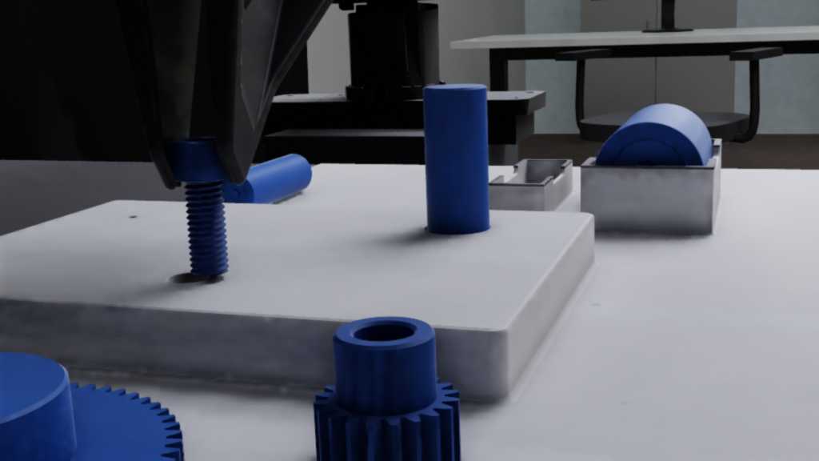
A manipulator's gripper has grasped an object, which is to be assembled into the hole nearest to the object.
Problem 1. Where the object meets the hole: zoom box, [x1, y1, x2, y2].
[120, 140, 300, 320]
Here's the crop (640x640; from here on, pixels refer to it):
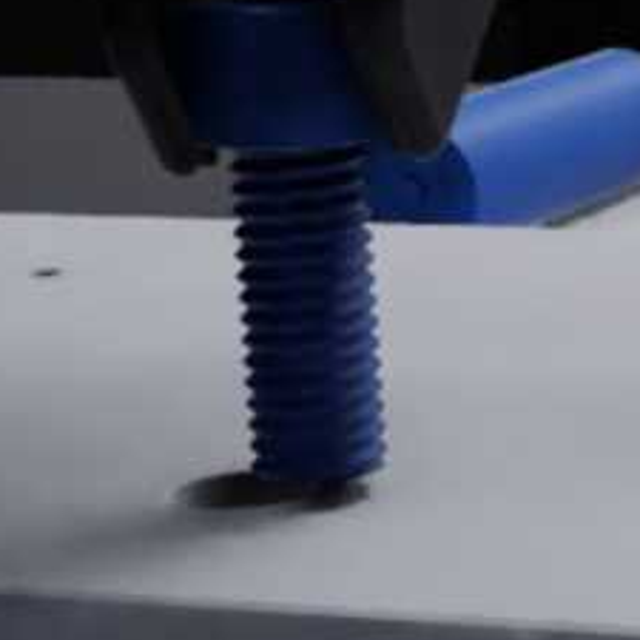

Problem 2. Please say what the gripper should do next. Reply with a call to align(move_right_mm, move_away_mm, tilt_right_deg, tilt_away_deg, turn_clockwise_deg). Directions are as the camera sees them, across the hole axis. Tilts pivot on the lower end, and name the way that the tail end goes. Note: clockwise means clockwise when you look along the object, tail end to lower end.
align(-4.5, 2.9, -1, -1, 0)

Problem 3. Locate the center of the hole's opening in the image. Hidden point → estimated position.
(244, 487)

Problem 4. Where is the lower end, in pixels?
(319, 468)

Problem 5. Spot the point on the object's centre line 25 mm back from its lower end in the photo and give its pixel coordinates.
(290, 54)

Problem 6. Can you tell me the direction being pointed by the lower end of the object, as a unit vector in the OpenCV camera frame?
[0.03, 0.98, 0.20]

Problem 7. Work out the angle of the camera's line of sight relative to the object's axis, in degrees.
77°

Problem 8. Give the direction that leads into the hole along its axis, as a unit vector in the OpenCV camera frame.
[0.04, 0.98, 0.21]

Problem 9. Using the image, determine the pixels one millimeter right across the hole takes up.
16.9

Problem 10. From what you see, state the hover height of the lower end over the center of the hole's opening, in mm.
1.5 mm
